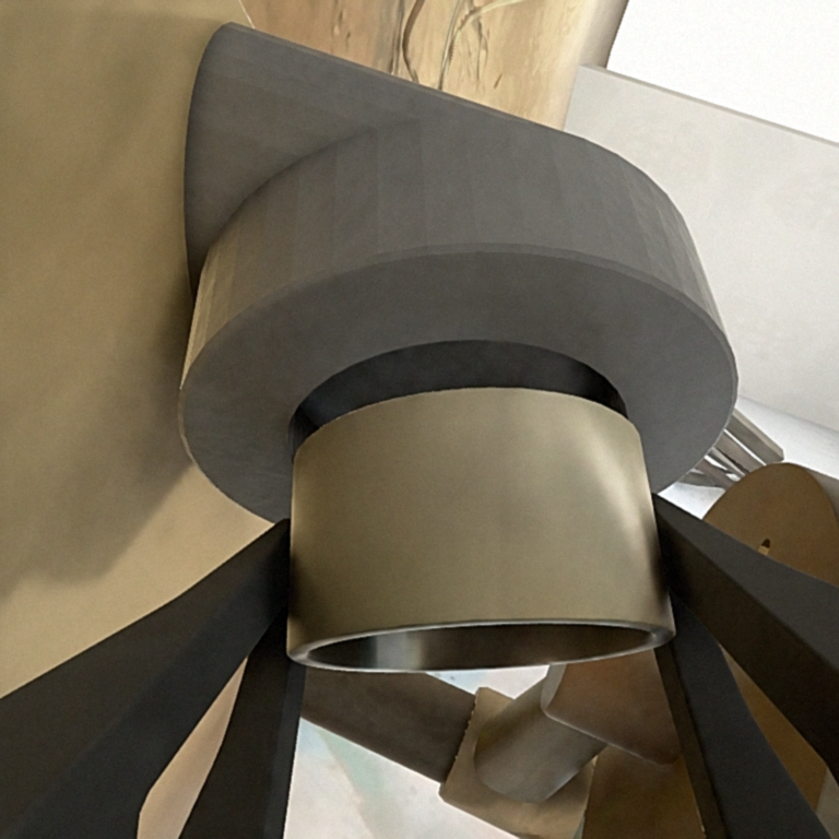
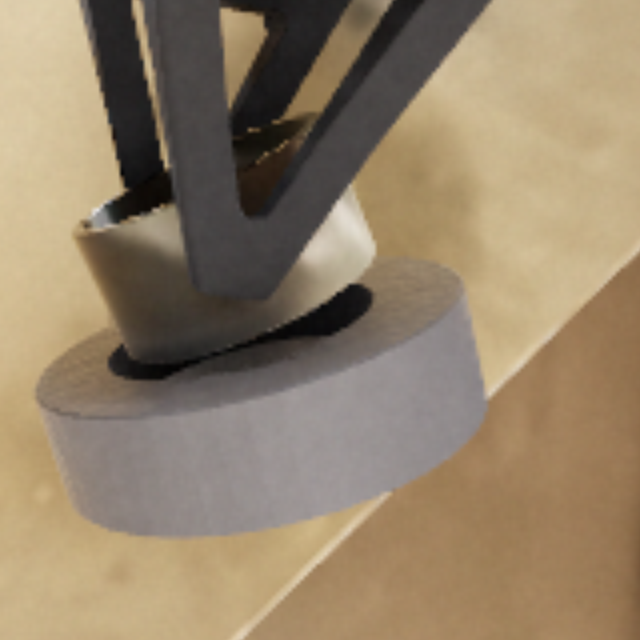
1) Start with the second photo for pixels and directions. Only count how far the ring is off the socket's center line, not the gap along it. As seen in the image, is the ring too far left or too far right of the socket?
Too far right

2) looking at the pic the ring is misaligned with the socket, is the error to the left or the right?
to the right

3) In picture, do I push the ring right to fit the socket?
No

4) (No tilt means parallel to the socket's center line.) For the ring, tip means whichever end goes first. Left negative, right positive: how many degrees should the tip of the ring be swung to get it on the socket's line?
-9°
